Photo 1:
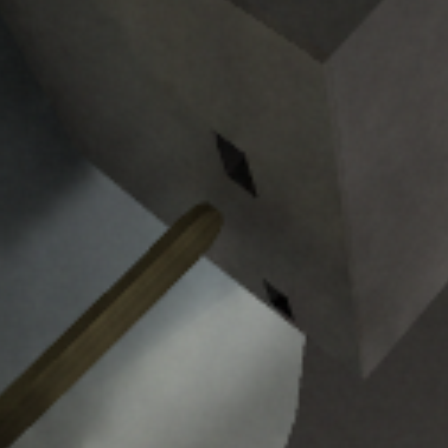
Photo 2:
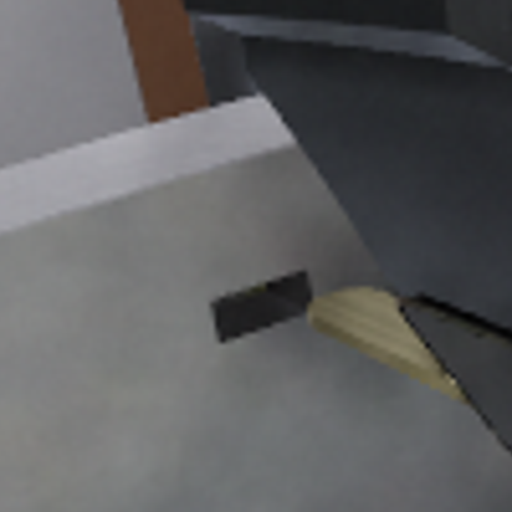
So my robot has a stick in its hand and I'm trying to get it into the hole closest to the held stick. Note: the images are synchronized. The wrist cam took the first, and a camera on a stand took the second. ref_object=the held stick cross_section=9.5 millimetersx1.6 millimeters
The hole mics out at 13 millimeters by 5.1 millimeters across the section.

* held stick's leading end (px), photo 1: (217, 211)
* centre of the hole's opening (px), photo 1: (235, 165)
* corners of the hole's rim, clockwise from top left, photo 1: (211, 128), (245, 153), (258, 199), (227, 176)
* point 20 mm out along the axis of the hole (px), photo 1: (116, 288)
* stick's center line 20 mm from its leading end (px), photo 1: (100, 329)
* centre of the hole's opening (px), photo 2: (263, 306)
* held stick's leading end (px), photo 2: (327, 301)
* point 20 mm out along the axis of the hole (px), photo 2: (370, 354)
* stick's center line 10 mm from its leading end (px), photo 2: (382, 325)
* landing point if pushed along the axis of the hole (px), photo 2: (305, 292)
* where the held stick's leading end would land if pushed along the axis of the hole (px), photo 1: (242, 185)
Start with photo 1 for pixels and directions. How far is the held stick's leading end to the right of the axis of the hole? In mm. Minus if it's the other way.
2.2
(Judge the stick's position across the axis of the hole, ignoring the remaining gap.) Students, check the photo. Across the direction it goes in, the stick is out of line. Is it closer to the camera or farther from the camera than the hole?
Farther
